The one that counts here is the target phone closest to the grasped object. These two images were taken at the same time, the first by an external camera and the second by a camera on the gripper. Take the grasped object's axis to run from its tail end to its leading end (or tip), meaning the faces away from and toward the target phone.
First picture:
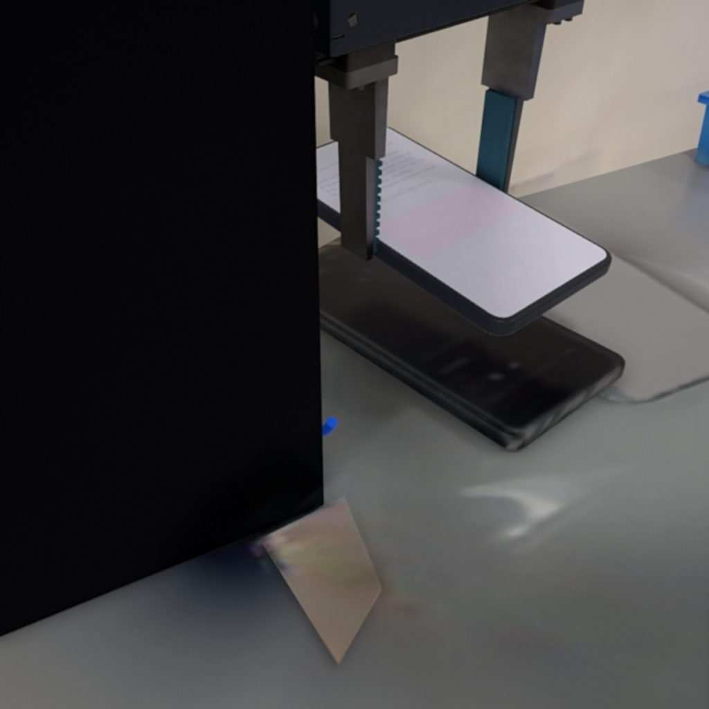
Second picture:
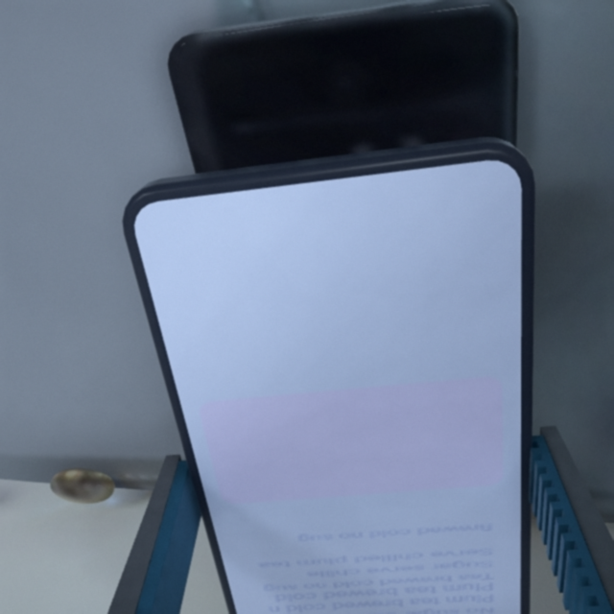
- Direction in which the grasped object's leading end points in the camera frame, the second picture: [0.05, -0.44, 0.90]
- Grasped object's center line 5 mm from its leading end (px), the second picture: [358, 470]
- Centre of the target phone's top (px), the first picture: [428, 312]
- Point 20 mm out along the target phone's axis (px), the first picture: [430, 277]
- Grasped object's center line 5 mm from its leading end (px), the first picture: [432, 213]
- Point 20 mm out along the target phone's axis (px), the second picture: [377, 371]
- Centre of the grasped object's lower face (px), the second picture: [357, 457]
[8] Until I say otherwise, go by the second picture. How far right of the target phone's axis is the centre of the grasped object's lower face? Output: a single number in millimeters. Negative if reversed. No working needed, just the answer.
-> -7
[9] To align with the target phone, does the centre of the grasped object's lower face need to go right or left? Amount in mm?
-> Right, 7 mm
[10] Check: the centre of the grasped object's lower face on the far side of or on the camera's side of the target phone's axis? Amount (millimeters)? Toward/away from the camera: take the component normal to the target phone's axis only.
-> Far side, 8 mm
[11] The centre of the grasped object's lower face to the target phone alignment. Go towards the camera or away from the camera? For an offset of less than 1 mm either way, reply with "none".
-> Towards
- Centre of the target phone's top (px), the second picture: [374, 330]
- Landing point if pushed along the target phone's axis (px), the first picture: [426, 300]
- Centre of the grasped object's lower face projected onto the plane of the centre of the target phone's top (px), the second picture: [353, 353]
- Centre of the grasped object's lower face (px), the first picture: [431, 222]
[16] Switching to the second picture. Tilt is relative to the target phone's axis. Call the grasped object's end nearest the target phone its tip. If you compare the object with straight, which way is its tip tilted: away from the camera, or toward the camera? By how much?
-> Away from the camera, 6.5 degrees
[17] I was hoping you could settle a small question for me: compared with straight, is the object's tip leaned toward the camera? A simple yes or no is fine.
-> No
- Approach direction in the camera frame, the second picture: [0.04, -0.54, 0.84]
